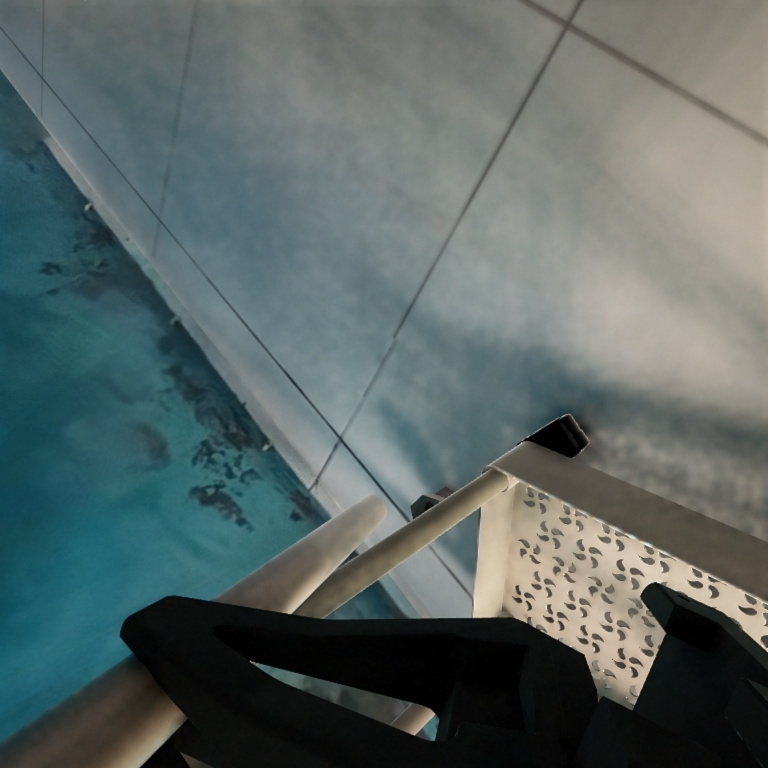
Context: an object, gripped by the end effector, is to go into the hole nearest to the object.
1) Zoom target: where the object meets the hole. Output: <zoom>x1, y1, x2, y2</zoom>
<zoom>290, 410, 480, 600</zoom>
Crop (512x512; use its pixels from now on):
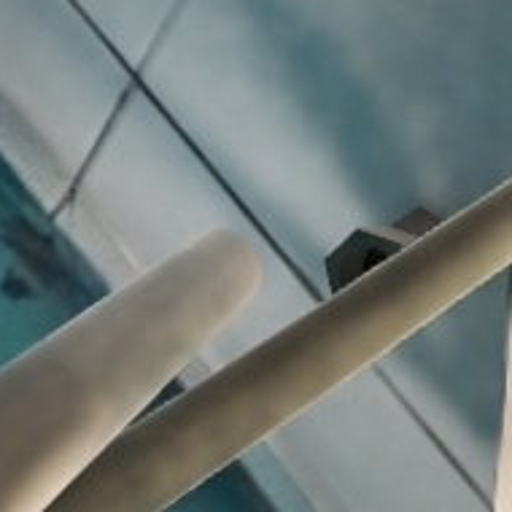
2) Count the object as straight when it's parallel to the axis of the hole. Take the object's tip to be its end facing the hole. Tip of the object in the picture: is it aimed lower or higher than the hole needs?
higher
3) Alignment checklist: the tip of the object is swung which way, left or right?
left
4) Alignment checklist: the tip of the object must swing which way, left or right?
right
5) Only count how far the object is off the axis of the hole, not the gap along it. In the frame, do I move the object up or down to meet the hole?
down
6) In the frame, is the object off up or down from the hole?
up
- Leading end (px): (221, 269)
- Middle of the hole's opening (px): (366, 274)
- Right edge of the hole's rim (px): (395, 275)
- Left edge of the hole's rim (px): (338, 274)
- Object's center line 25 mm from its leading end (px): (189, 295)
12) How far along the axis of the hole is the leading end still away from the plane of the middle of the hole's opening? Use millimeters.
Hard to tell from nearly end-on: roughly 154 to 200 mm. A side view would settle it.
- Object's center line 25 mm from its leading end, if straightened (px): (175, 274)
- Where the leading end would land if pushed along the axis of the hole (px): (394, 249)
